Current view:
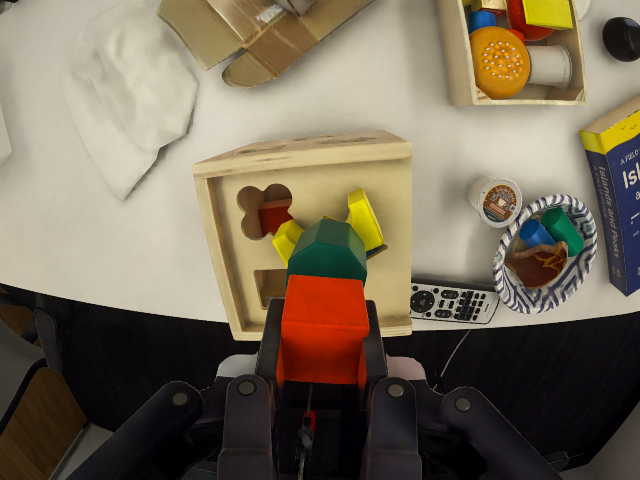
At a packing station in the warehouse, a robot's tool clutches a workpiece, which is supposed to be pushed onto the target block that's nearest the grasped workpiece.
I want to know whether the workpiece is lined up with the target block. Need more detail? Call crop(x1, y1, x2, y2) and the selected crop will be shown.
crop(250, 200, 440, 390)
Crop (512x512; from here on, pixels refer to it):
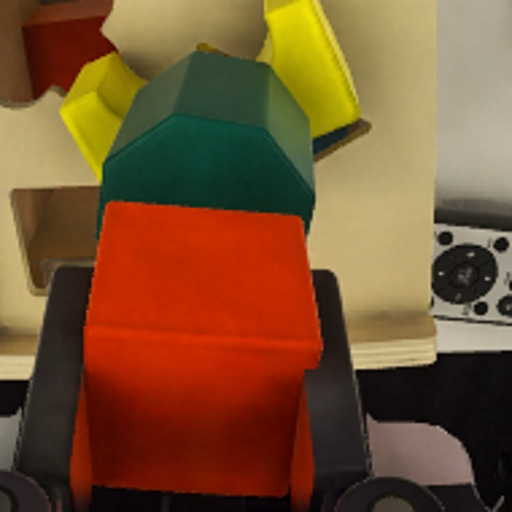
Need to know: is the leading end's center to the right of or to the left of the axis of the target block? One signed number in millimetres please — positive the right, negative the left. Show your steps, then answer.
Leading end at [196, 287], target block at [202, 221]
Gap along the axis ≈ 22.7 mm
Pushed straight on, it lands at [205, 215]
Its miss has a component of 2.1 px to the right
Scale that way ≈ 5.69 px/mm
Offset = 2.1 / 5.69 = 0.4 mm
Answer: +0.4
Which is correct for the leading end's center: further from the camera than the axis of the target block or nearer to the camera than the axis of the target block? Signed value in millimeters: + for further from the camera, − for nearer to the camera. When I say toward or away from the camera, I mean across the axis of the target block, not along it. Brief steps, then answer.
Leading end at [196, 287], target block at [202, 221]
Gap along the axis ≈ 22.7 mm
Pushed straight on, it lands at [205, 215]
Its miss has a component of 5.9 px nearer to the camera
Scale that way ≈ 4.95 px/mm
Offset = 5.9 / 4.95 = 1.2 mm
Answer: -1.2
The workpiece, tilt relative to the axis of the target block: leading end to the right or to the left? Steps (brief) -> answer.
Leading end at [196, 287]
20 mm back along its center line: [194, 377]
If it were straight, that would be at [185, 368]
The difference has a component of 10.7 px to the right
At about 7.44 px/mm, that's 10.7 / 7.44 = 1.4 mm
Its back end leans asin(1.4 / 20) = 4° that way, so its leading end points to the left
Answer: left
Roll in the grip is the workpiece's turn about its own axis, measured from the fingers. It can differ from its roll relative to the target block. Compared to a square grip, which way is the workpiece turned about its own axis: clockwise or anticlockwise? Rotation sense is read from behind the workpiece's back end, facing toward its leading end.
clockwise
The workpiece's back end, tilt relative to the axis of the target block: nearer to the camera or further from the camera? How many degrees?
4° further
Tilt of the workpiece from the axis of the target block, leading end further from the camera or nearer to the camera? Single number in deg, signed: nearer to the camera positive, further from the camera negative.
+4
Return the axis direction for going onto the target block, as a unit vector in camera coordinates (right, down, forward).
[0.08, -0.37, 0.92]
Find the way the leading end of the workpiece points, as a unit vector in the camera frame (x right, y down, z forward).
[0.02, -0.45, 0.89]
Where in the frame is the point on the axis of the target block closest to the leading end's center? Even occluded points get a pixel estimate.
[193, 293]
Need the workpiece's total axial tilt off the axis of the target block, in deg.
6
